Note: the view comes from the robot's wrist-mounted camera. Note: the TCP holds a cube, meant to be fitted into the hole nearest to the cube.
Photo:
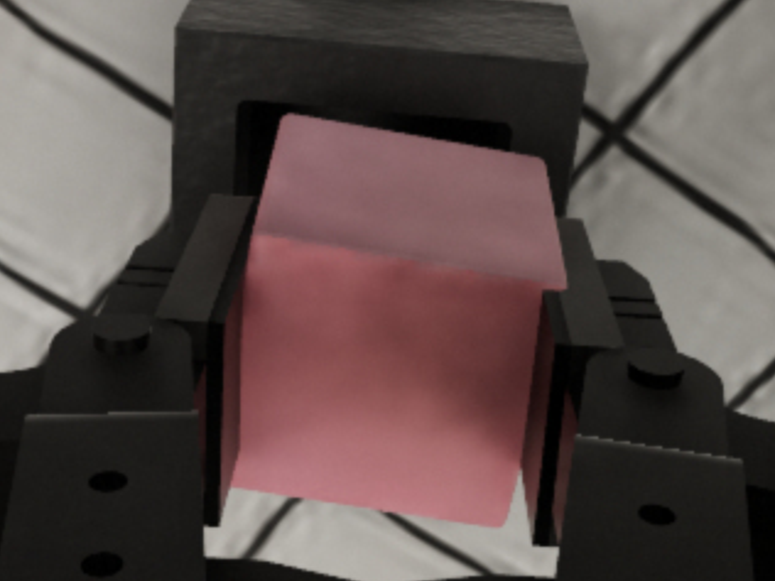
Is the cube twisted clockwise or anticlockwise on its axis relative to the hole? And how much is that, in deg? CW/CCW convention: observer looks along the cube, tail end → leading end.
Clockwise, 5°

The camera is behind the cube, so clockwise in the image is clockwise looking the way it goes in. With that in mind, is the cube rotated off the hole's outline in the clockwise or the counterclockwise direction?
It's rotated off in the clockwise direction.

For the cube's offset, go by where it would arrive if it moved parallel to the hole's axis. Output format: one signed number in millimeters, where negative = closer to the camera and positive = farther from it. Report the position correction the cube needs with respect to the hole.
2.9

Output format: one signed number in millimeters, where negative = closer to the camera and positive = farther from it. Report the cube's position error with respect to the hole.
-2.9

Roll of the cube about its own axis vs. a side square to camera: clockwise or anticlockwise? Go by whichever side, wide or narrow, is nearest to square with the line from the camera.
Clockwise

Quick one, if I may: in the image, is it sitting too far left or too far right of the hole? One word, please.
right

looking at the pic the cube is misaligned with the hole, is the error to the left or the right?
to the right
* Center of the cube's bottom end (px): [392, 245]
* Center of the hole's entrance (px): [365, 232]
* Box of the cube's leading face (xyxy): [247, 109, 546, 370]

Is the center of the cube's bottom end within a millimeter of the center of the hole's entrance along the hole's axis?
No
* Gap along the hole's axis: 9.5 mm
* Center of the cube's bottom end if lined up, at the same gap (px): [362, 264]
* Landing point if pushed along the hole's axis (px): [393, 213]
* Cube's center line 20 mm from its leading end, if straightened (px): [389, 324]
